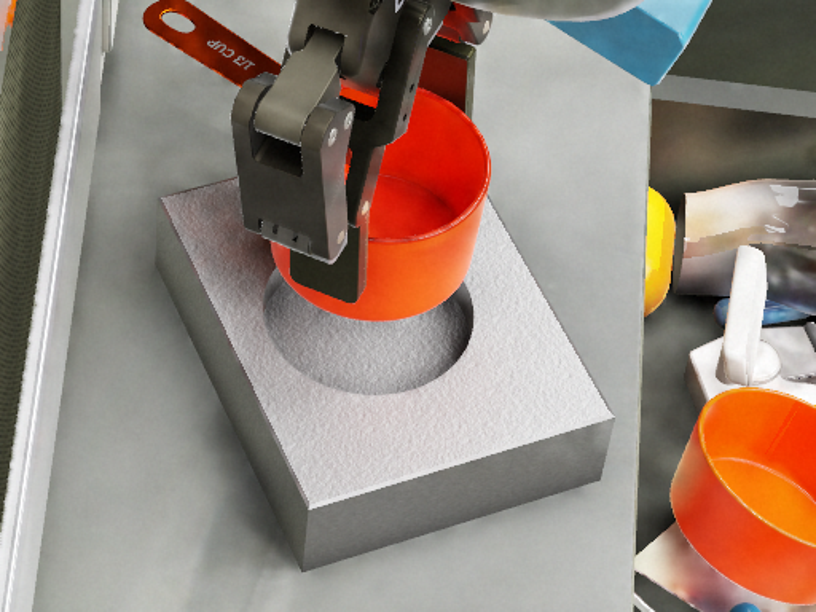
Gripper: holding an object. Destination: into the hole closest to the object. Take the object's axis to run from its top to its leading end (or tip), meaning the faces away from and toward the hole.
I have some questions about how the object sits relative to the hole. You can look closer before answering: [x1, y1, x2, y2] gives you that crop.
[190, 110, 620, 540]
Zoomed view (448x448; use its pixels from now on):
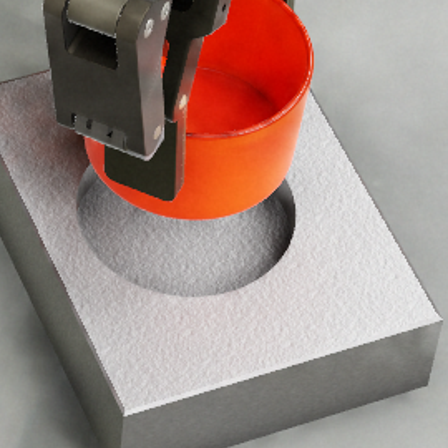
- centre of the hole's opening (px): (186, 208)
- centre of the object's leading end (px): (188, 143)
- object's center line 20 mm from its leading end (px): (194, 97)
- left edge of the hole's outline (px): (76, 195)
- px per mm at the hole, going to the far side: 2.7
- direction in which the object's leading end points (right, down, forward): [-0.08, 0.64, 0.76]
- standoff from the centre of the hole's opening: 15.6 mm
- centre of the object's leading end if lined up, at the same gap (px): (190, 174)
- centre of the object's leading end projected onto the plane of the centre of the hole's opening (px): (184, 177)

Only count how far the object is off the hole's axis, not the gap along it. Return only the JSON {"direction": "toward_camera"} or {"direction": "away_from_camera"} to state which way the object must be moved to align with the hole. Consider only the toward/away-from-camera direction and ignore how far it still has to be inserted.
{"direction": "toward_camera"}

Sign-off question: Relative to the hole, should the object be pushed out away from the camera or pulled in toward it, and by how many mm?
In toward the camera, 11.6 mm

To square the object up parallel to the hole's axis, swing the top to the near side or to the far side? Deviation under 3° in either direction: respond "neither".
neither
